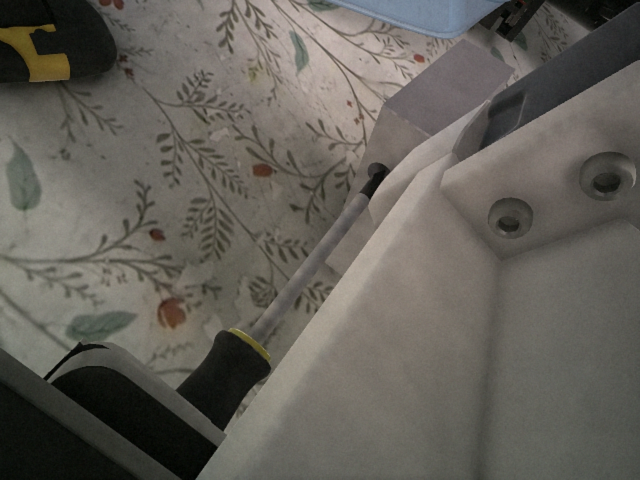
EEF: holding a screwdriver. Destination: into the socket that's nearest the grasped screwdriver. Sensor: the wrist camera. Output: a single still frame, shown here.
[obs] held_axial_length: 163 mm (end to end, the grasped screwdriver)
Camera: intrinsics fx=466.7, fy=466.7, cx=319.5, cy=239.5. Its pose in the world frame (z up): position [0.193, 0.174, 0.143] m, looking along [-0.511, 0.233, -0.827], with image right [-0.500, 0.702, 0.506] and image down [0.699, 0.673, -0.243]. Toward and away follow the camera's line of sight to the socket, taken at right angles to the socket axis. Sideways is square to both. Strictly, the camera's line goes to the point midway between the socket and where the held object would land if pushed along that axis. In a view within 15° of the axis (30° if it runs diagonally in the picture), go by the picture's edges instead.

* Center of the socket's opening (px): [379, 175]
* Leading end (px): [384, 171]
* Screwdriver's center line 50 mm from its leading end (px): [304, 274]
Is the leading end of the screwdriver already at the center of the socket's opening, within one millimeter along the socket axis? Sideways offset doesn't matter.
Yes
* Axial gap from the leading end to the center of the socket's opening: 0.9 mm
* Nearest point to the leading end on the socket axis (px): [378, 176]
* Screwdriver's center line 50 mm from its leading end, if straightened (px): [297, 255]
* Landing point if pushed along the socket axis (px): [385, 169]
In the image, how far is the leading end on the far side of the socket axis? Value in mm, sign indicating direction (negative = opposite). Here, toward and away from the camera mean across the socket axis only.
-4.1
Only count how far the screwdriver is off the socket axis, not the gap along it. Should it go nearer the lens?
No
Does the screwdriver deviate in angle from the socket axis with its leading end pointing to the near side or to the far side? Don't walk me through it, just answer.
Near side
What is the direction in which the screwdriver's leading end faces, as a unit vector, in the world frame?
[-0.99, 0.01, 0.11]
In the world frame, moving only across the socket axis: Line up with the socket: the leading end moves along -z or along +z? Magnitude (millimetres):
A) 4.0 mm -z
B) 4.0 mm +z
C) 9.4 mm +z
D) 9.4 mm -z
A
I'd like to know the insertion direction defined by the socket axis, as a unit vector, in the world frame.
[-0.99, 0.15, 0.00]
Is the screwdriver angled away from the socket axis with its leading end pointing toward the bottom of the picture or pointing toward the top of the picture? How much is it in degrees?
Up, 7°
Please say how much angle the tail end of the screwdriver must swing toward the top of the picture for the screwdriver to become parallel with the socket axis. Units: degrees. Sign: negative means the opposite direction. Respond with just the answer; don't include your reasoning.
7
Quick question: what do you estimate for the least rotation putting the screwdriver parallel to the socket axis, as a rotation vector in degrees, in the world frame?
[-1, -6, -8]
